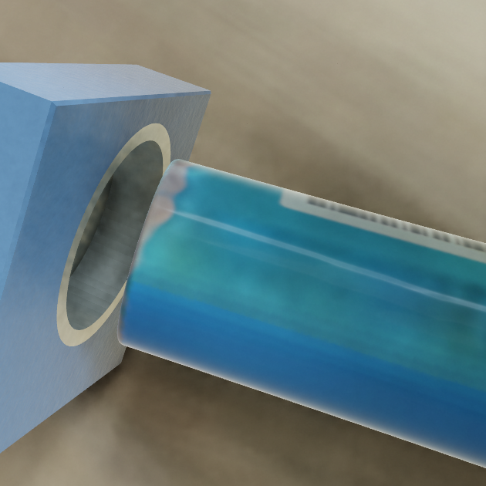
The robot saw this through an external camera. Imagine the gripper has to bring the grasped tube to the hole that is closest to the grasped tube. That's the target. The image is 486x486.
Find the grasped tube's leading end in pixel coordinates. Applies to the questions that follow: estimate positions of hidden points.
(145, 250)
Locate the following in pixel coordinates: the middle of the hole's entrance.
(117, 236)
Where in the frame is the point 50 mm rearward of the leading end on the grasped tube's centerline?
(372, 319)
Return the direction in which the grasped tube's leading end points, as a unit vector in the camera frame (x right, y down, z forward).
[-0.94, -0.29, 0.17]
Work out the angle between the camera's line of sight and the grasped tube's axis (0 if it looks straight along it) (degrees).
84°
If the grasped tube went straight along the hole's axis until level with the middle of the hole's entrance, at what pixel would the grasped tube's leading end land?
(115, 237)
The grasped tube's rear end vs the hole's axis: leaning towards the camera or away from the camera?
away
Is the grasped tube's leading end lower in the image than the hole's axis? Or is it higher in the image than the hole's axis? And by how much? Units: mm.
lower, 0.4 mm
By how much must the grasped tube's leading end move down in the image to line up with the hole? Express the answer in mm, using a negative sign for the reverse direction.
-0.4
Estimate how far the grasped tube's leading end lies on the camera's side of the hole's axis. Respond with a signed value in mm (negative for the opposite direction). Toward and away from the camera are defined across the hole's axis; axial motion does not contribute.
1.1
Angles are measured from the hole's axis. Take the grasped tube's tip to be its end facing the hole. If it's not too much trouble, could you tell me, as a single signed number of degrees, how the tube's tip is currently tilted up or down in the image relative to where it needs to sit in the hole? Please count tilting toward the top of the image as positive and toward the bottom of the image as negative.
-6°
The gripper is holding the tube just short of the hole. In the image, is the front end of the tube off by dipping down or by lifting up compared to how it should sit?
down
